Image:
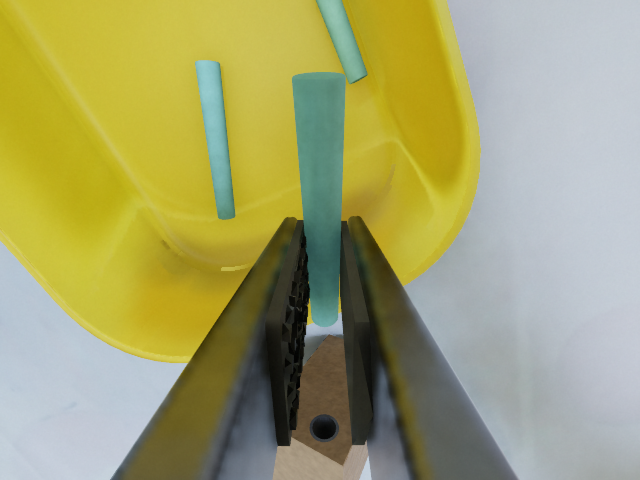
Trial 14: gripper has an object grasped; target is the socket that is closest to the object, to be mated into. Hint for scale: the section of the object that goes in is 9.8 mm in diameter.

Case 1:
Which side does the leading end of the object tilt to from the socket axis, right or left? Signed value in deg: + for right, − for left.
1

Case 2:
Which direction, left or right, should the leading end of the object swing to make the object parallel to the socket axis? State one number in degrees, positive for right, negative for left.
-1

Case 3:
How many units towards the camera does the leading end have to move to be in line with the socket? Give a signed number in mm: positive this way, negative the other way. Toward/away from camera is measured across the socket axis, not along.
-8.7

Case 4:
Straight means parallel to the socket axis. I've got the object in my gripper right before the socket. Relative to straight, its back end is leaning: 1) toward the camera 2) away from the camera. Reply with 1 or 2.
1

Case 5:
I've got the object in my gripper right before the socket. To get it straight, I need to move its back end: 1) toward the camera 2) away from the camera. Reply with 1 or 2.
2

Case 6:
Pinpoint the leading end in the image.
(324, 316)

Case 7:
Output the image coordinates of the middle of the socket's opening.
(324, 427)

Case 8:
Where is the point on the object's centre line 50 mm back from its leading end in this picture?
(321, 182)

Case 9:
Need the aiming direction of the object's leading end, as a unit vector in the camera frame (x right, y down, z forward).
[0.03, 0.81, 0.59]

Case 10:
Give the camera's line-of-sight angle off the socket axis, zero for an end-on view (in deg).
37°

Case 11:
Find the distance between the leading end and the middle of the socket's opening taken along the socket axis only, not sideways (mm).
65.1 mm

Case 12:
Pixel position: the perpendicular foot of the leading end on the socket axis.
(323, 302)

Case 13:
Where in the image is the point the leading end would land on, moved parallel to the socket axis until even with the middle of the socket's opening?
(325, 447)

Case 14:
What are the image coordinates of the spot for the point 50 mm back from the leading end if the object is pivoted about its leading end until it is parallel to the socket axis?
(323, 168)

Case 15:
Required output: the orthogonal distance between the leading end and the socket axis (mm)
8.8 mm
